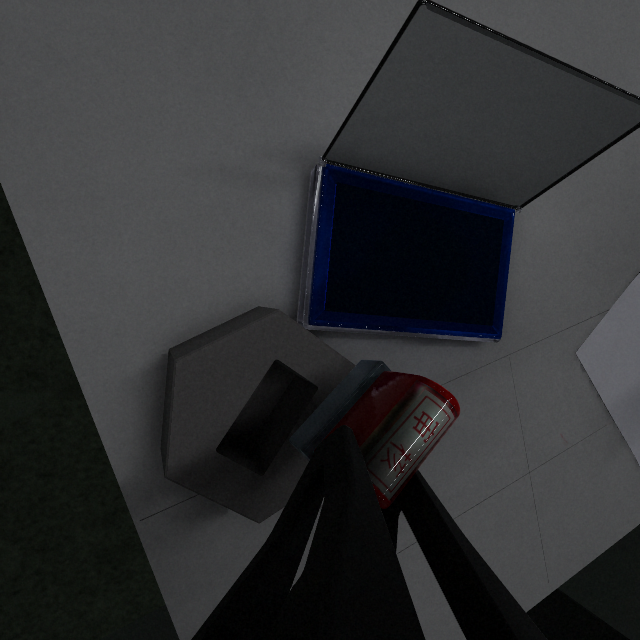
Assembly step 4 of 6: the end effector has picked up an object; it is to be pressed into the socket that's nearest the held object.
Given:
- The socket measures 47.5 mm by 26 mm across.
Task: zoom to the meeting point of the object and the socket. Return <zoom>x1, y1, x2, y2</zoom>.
<zoom>150, 220, 500, 570</zoom>
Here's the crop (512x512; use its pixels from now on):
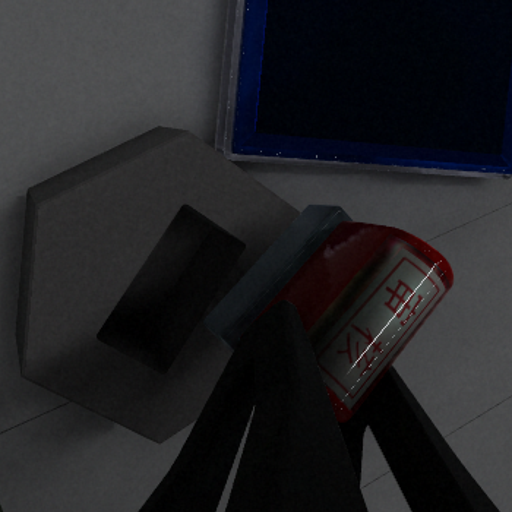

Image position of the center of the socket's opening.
(174, 289)

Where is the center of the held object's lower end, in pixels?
(285, 289)

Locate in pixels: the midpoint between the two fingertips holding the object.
(312, 335)

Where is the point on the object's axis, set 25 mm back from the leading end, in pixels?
(325, 304)

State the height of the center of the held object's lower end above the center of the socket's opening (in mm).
29.2

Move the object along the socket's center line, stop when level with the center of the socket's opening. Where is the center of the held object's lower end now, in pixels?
(244, 263)

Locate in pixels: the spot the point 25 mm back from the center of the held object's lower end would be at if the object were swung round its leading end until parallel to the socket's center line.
(331, 317)

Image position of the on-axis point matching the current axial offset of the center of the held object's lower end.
(205, 319)

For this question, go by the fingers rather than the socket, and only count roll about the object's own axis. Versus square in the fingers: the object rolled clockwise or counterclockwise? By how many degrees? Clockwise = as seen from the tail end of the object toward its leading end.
13.2° clockwise

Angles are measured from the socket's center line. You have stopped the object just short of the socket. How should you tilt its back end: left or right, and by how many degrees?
Right, 3.7°

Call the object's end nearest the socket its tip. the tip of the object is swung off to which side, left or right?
right

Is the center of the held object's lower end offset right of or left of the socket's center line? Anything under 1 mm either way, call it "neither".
Right

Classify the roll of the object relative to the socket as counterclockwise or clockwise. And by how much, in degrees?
12.7° clockwise

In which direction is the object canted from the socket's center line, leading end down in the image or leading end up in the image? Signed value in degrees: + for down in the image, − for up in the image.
+7.7

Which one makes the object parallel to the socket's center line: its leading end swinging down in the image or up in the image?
Up

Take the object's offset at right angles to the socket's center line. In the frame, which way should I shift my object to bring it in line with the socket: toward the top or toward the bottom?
bottom

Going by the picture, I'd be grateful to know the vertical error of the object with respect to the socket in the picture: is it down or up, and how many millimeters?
Up, 5.4 mm
